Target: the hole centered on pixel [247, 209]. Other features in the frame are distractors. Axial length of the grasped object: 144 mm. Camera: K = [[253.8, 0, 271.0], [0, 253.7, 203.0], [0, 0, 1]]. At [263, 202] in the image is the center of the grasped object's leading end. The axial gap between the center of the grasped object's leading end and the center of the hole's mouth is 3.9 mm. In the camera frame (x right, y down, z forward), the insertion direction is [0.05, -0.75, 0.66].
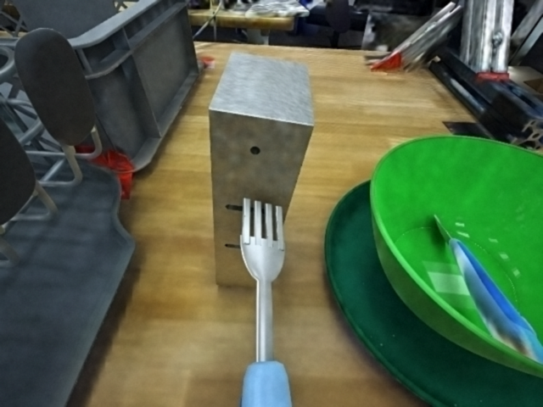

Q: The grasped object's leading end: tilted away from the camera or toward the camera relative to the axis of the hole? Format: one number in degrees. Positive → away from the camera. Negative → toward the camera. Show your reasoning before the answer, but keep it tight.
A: If it were straight, the grasped object would be seen about 49° from end-on
It's seen about 59° from end-on
Its rear end leans 59 - 49 = 10° away from the camera, so its leading end points toward the camera
So: -10
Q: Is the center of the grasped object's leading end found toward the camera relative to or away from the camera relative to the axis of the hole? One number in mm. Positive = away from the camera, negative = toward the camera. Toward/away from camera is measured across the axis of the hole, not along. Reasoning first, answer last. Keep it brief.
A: Leading end at [263, 202], hole at [247, 209]
Gap along the axis ≈ 3.9 mm
Pushed straight in, it lands at [263, 195]
Its miss has a component of 15.5 px toward the camera
Scale that way ≈ 1.5 px/mm
Offset = 15.5 / 1.5 = 10.3 mm
So: -10.3
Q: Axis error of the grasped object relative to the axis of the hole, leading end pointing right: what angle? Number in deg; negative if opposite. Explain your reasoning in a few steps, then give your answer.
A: Leading end at [263, 202]
50 mm back along its center line: [264, 339]
If it were straight, that would be at [250, 334]
The difference has a component of 16.1 px right
At about 3.36 px/mm, that's 16.1 / 3.36 = 4.8 mm
Its rear end leans asin(4.8 / 50) = 6° that way, so its leading end points left
So: -6
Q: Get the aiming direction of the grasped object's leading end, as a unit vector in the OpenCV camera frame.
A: [-0.03, -0.86, 0.52]
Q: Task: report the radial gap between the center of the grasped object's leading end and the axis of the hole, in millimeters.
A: 12.0 mm
